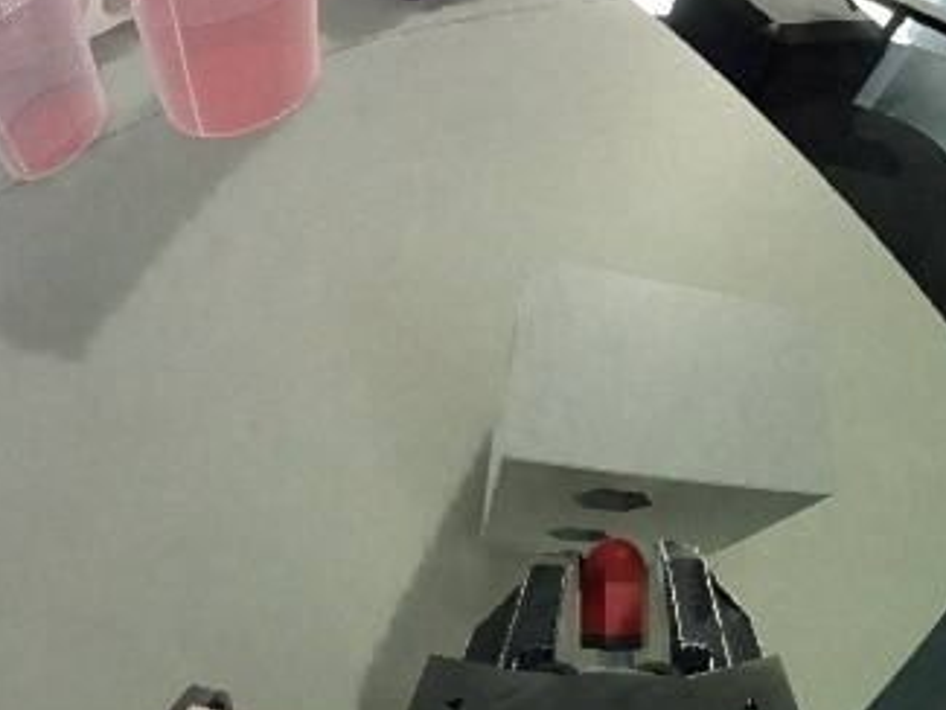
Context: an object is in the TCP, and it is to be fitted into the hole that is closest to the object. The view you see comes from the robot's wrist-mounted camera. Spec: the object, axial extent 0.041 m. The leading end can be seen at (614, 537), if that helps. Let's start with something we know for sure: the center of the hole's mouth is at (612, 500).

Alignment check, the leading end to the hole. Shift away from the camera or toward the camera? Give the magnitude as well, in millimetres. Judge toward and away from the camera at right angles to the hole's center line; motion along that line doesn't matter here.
Hard to tell from this view: somewhere between 9.0 mm toward and 2.0 mm away. I'd look again from closer, or from another side.

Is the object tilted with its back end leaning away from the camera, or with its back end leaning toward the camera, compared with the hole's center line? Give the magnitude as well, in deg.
away, 8.5 deg

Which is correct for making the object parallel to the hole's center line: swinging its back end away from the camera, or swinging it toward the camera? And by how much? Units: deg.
toward, 8.5 deg

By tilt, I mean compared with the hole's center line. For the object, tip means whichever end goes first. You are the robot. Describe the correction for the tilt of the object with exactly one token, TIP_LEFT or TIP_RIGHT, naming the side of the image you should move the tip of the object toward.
TIP_RIGHT

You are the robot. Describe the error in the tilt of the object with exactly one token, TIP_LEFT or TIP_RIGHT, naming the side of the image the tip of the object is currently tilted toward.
TIP_LEFT
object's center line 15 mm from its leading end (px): (615, 603)
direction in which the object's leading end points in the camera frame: [-0.01, -0.94, 0.34]
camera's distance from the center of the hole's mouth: 13.6 cm
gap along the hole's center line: 7.5 mm
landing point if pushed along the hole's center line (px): (616, 505)
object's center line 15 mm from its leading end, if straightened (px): (611, 603)
